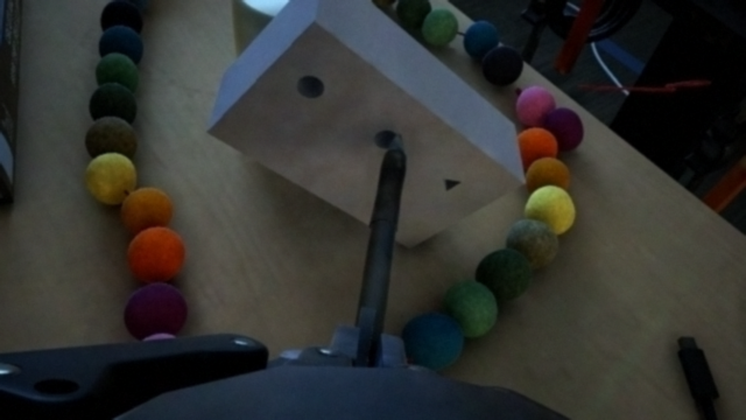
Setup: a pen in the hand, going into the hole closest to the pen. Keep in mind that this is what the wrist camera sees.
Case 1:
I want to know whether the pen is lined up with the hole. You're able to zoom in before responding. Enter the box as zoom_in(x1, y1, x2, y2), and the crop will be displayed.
zoom_in(350, 50, 490, 190)
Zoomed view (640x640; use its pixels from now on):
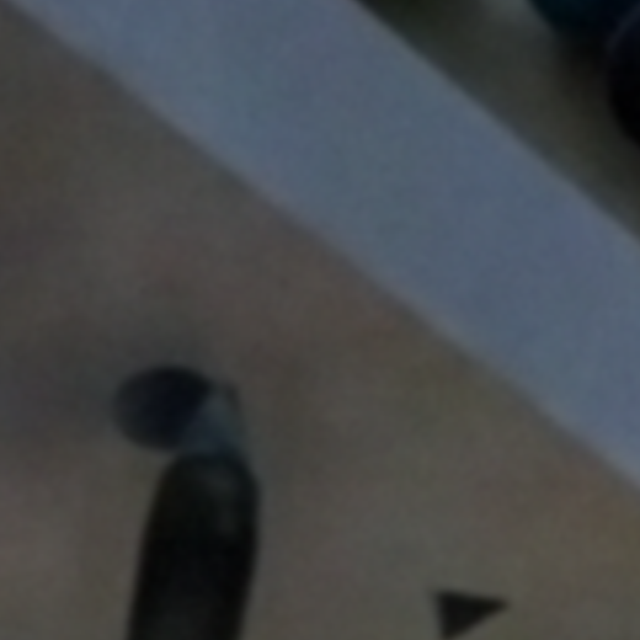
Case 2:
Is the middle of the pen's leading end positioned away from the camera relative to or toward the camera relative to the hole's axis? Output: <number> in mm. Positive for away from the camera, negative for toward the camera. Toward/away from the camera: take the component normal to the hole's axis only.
-8.5
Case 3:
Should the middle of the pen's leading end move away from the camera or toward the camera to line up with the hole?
Away
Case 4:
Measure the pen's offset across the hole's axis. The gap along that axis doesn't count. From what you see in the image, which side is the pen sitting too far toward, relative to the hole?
The right
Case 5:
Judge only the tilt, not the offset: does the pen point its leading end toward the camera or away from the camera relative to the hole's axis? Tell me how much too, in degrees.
Away, 1 degree
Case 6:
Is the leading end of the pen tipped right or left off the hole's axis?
Right
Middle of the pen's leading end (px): (225, 388)
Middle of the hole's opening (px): (168, 410)
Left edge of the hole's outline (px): (109, 410)
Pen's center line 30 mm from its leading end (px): (188, 631)
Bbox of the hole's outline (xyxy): [110, 367, 226, 451]
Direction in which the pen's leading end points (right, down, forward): [0.13, -0.77, 0.63]
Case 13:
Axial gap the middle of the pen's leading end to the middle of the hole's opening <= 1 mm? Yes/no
No
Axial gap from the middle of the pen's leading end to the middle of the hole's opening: 5.9 mm
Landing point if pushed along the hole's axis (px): (224, 344)
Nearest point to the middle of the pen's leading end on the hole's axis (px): (167, 454)
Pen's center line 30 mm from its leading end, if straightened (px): (227, 637)
